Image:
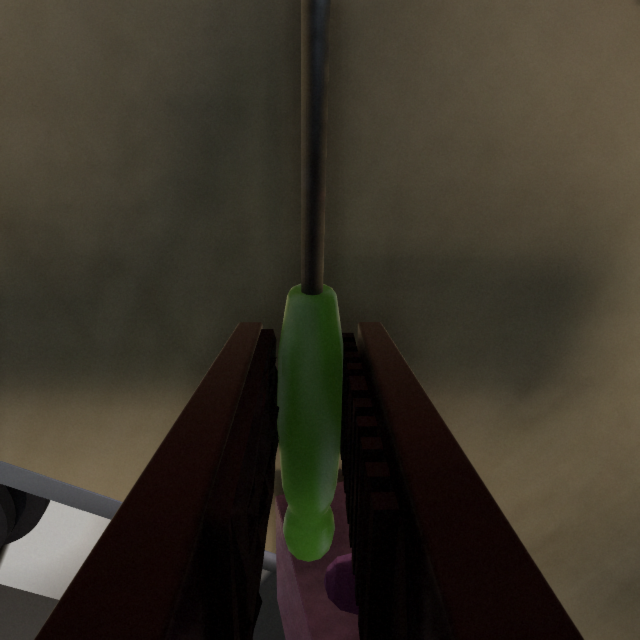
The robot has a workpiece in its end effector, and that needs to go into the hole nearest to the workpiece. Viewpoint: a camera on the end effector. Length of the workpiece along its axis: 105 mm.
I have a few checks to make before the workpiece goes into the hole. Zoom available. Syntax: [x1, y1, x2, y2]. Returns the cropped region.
[180, 340, 480, 640]
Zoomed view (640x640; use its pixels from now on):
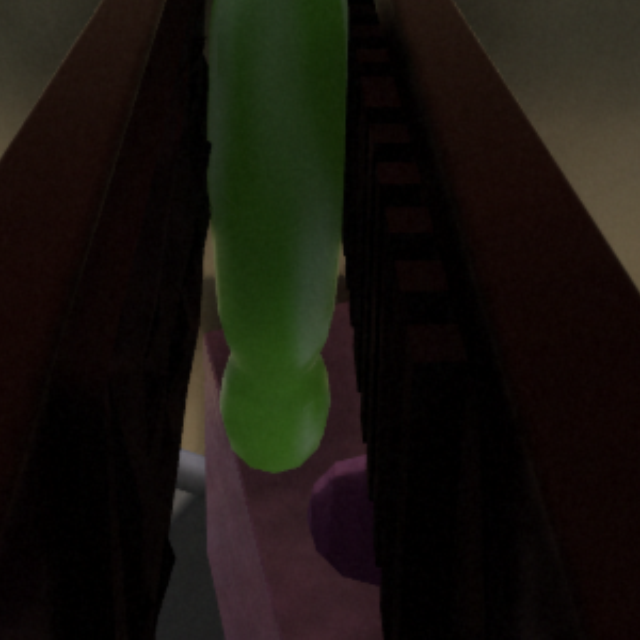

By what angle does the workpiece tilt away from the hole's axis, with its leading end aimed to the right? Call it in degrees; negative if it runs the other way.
1

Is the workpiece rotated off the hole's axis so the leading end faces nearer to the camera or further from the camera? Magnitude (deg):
0 degrees

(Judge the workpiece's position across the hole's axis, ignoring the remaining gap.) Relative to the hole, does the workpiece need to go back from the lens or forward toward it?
Forward toward the lens, 0.9 mm.

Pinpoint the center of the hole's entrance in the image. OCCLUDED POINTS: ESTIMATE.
[371, 516]

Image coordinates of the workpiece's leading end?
[274, 431]

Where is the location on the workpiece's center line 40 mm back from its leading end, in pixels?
[279, 89]

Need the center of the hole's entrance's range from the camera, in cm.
10.9 cm

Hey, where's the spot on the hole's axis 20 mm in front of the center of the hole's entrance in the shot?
[388, 382]

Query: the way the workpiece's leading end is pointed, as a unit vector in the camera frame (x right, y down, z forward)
[-0.02, 0.88, 0.48]

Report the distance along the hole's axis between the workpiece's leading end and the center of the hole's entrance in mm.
10.0 mm

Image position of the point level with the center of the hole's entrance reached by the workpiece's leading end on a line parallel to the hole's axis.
[272, 495]
